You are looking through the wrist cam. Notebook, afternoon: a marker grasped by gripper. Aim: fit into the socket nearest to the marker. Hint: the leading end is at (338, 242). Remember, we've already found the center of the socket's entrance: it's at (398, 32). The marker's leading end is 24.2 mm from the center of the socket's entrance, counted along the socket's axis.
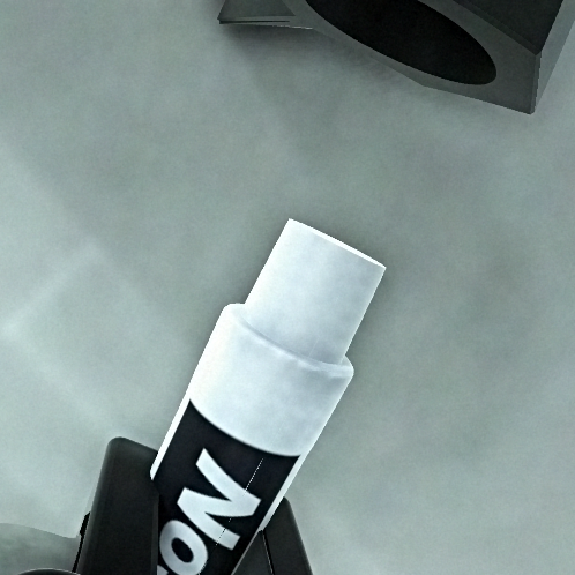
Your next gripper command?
Move the marker 4 mm to the left and 3 mm toward the viewer. Then slide it straight in.

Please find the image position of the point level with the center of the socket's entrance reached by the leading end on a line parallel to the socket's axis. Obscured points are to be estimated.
(427, 56)

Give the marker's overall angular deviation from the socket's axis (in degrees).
0°
